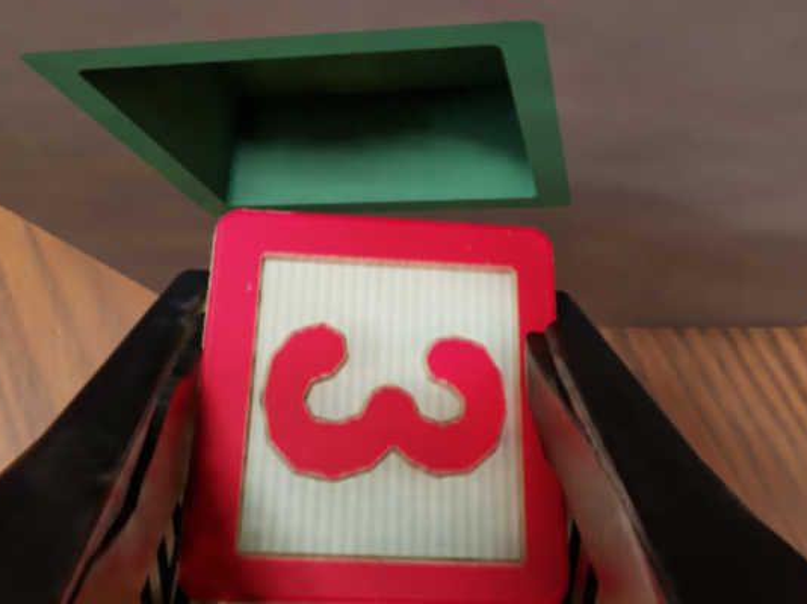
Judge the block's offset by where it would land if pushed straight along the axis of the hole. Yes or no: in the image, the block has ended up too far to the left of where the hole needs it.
No

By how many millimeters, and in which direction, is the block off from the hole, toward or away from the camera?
11.2 mm away from the camera

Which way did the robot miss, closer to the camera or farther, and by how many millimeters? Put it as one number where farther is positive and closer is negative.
+11.2 mm

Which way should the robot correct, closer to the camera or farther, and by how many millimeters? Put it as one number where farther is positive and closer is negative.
-11.2 mm
